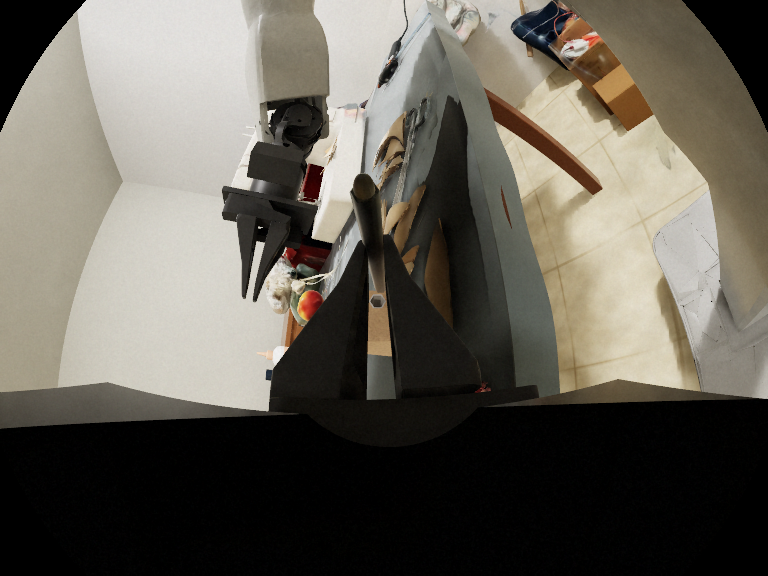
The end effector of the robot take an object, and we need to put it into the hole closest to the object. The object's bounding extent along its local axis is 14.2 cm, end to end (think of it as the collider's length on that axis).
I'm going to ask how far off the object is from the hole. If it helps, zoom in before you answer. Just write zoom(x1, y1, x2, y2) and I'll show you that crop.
zoom(320, 250, 420, 350)
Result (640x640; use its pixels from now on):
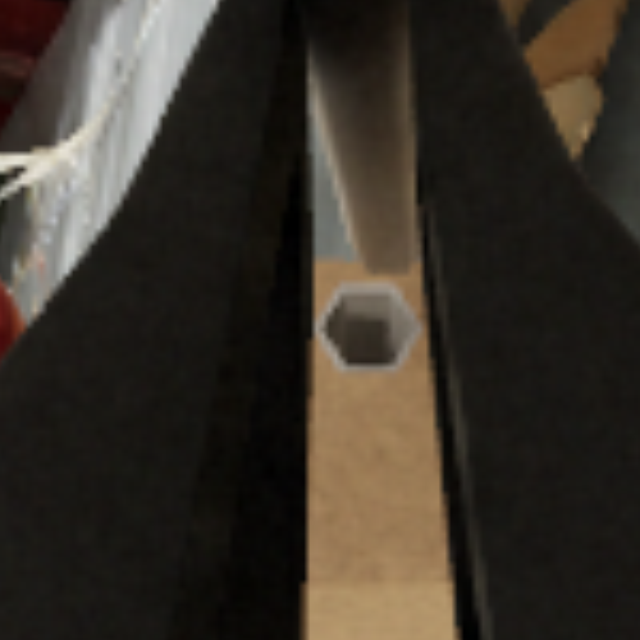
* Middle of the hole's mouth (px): [367, 328]
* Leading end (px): [388, 242]
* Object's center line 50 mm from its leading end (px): [368, 123]
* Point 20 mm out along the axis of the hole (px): [370, 252]
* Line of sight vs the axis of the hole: 27 deg
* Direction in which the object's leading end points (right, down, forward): [0.02, 0.21, 0.98]
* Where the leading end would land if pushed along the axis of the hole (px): [383, 352]
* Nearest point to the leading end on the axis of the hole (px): [371, 215]

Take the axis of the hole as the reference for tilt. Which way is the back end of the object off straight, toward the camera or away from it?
Toward the camera, by 18°.

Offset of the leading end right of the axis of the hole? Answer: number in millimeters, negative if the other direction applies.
+2

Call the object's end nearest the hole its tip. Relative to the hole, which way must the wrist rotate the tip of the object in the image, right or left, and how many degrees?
Left, 3 degrees

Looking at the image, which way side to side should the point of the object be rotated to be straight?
Left

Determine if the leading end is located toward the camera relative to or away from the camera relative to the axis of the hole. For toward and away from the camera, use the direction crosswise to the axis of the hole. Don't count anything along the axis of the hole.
Toward
